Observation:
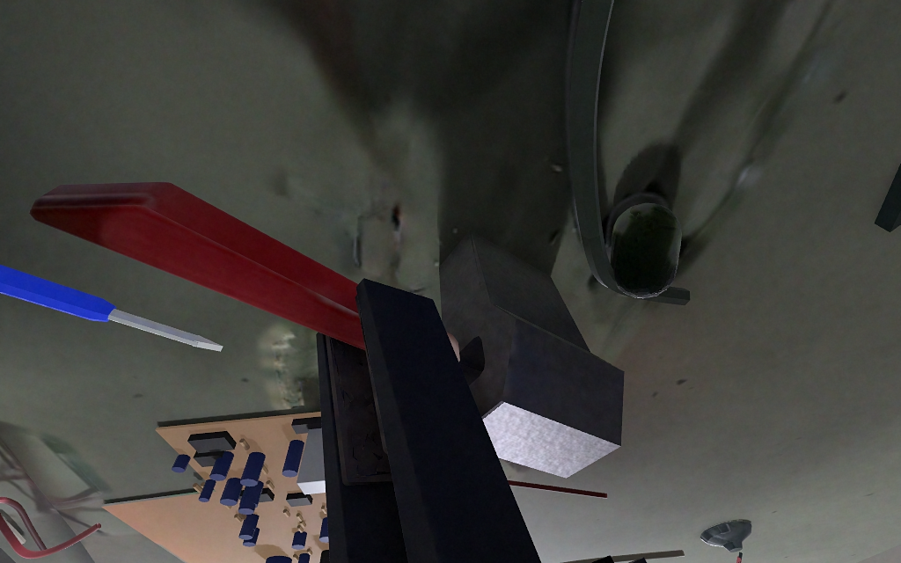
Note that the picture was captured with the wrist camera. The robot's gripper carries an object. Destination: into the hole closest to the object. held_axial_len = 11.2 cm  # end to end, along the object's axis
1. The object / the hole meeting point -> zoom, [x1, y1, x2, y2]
[310, 250, 560, 500]
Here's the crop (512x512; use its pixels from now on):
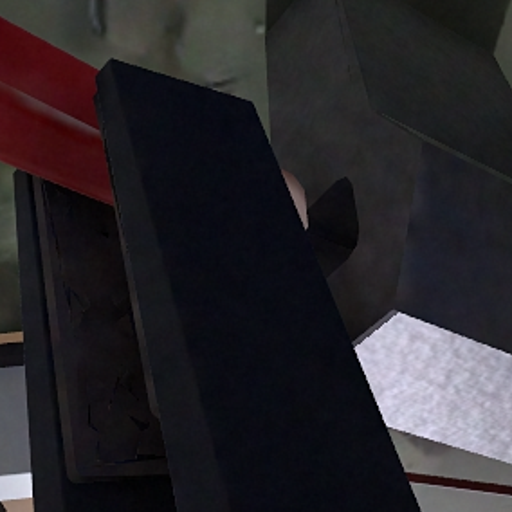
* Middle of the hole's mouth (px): (324, 234)
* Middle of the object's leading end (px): (296, 222)
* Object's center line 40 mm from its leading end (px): (72, 123)
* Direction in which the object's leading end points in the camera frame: [0.81, 0.43, 0.40]
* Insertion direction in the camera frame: [0.82, 0.41, 0.40]
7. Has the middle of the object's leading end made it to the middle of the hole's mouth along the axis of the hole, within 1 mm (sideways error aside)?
Yes
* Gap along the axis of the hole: 0.3 mm
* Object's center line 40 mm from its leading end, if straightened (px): (69, 129)
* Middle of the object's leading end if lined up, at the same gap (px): (322, 234)
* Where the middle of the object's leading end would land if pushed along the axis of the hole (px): (298, 223)
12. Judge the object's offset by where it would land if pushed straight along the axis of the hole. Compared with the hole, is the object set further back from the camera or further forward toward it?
Further back
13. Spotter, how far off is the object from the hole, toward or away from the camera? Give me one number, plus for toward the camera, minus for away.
-9.0 mm
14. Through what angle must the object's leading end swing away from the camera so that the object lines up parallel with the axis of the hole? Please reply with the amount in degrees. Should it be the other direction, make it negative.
0
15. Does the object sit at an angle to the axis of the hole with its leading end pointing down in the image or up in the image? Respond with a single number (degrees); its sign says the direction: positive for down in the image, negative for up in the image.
1
